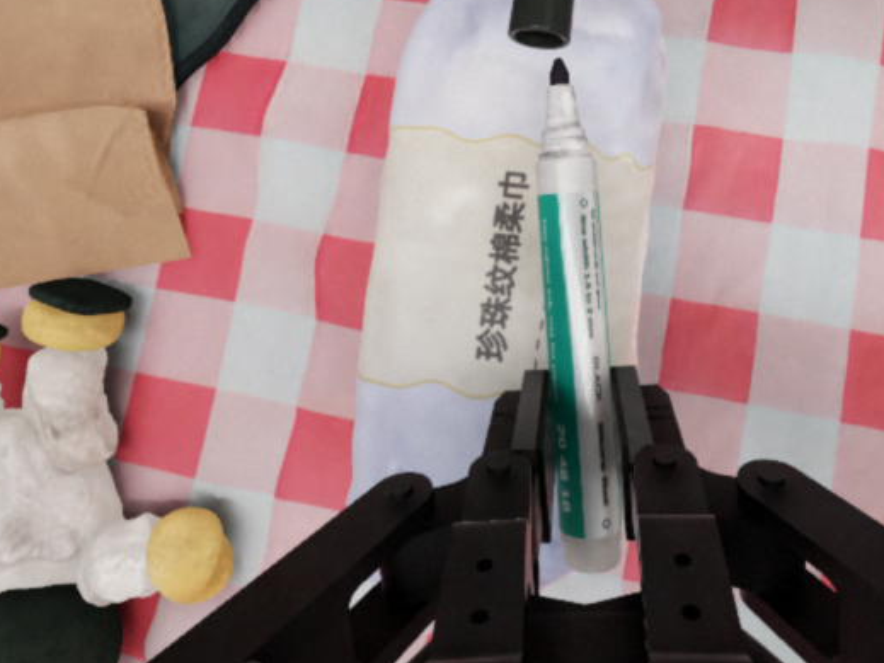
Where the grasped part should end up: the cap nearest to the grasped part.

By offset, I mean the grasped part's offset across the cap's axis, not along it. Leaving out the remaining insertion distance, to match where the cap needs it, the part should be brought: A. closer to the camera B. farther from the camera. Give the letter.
A
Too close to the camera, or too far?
Too far.
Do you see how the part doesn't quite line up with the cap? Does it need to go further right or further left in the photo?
It needs to go further left.
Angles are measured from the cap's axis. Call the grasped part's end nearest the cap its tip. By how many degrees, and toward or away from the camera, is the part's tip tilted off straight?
3.1 degrees, toward the camera.
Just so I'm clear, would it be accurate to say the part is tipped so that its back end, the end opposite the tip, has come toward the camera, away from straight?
No
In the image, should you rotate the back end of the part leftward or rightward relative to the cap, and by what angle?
Leftward, 10.9°
